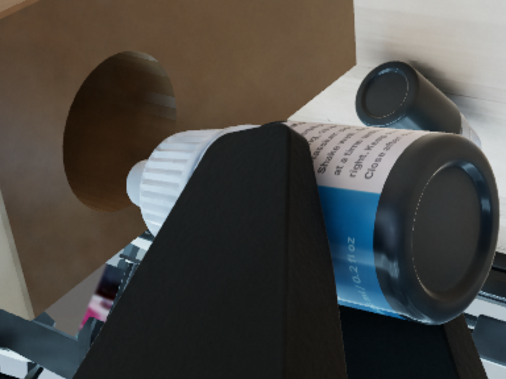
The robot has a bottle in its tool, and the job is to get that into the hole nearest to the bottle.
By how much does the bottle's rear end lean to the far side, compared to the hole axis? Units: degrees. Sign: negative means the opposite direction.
-12

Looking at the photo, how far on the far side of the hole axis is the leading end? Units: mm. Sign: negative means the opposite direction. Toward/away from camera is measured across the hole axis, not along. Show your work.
Leading end at (142, 183), hole at (123, 132)
Gap along the axis ≈ 5.7 mm
Pushed straight in, it lands at (108, 172)
Its miss has a component of 2.4 px to the near side
Scale that way ≈ 5.03 px/mm
Offset = 2.4 / 5.03 = 0.5 mm
=> -0.5

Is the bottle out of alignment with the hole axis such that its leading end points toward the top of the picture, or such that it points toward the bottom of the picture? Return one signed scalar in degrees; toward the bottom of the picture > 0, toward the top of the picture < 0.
6
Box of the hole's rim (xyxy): [62, 51, 176, 212]
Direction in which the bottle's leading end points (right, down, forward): [-0.76, -0.09, 0.64]
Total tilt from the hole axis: 14°
